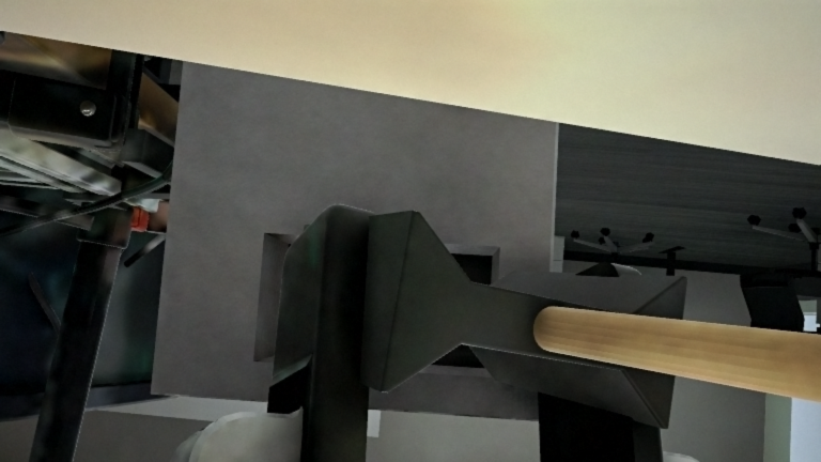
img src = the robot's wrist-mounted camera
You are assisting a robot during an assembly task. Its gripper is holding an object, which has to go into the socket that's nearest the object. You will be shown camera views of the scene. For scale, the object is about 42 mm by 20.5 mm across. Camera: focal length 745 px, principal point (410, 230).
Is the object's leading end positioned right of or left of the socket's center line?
Right
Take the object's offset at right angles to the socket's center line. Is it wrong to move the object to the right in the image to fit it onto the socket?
Yes
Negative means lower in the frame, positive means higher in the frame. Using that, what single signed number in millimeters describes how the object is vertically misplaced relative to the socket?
-0.7 mm
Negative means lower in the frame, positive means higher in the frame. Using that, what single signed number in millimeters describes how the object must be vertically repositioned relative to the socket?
+0.7 mm
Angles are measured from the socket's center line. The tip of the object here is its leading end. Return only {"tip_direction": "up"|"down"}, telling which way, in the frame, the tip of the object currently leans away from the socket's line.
{"tip_direction": "up"}
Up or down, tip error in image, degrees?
Up 4°
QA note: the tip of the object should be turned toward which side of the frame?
Right
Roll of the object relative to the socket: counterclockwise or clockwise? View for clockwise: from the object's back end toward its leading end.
Clockwise
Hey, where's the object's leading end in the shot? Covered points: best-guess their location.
(405, 307)
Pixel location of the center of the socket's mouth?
(376, 303)
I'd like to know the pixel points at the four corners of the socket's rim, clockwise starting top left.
(264, 232), (500, 246), (493, 377), (253, 361)
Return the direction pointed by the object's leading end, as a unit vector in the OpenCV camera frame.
[-0.42, 0.03, 0.91]
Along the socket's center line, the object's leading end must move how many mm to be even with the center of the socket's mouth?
Can't tell exactly from nearly end-on: probably 9 to 25 mm. A look from the side would settle it.
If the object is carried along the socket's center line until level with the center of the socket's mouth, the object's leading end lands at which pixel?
(409, 307)
